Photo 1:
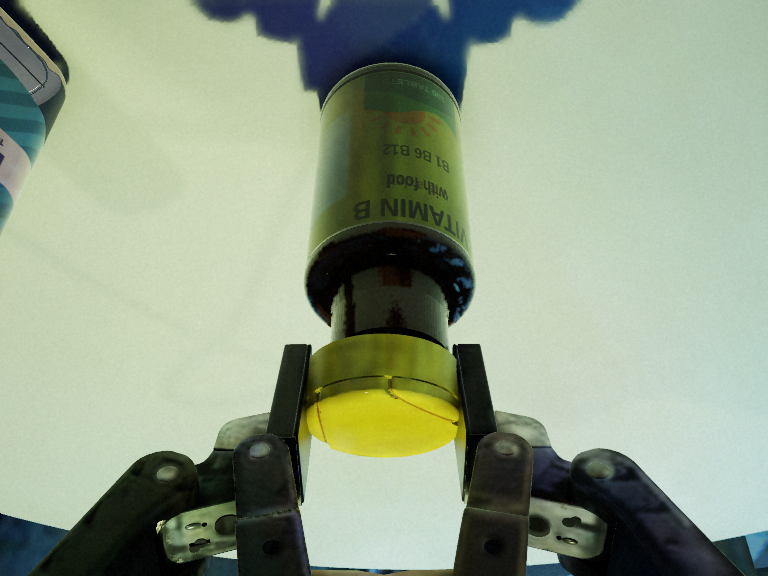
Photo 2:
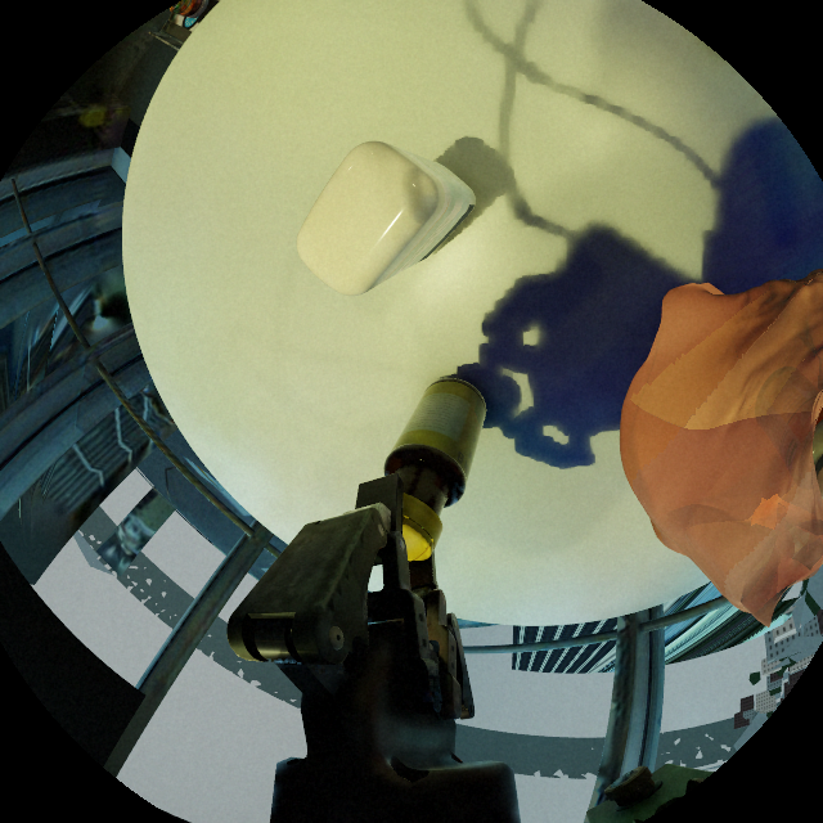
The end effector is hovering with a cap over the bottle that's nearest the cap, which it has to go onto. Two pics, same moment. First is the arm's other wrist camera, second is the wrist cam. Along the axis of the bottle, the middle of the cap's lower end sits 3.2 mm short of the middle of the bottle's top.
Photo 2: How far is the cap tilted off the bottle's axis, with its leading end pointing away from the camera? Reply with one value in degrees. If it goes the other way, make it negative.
-4
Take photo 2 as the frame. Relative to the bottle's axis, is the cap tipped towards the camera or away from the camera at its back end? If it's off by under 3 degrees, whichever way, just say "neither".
Away
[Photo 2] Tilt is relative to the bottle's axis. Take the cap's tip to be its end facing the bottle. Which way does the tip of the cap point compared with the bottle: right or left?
Right
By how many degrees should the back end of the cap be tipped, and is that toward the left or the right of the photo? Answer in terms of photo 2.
5°, toward the right.
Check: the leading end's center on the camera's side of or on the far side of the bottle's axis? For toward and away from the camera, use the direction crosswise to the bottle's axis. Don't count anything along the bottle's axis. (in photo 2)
Camera's side
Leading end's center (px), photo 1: (383, 370)
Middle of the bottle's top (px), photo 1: (389, 362)
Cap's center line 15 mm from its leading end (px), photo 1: (382, 424)
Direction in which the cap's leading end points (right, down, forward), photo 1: [0.01, -0.84, 0.55]
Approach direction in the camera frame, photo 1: [0.01, -0.77, 0.64]
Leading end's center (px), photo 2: (407, 516)
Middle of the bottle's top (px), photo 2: (408, 513)
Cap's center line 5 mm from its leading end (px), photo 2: (403, 523)
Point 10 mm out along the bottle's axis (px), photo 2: (402, 528)
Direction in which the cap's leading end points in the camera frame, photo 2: [0.42, -0.58, 0.70]
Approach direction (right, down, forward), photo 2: [0.33, -0.57, 0.76]
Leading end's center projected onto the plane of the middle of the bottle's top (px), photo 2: (409, 511)
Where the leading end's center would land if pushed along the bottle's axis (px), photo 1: (383, 360)
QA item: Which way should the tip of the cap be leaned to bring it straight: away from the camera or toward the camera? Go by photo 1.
The tip should be leaned 6° away from the camera.
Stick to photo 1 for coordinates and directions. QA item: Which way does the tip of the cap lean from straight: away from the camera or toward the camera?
The tip leans 6° toward the camera.
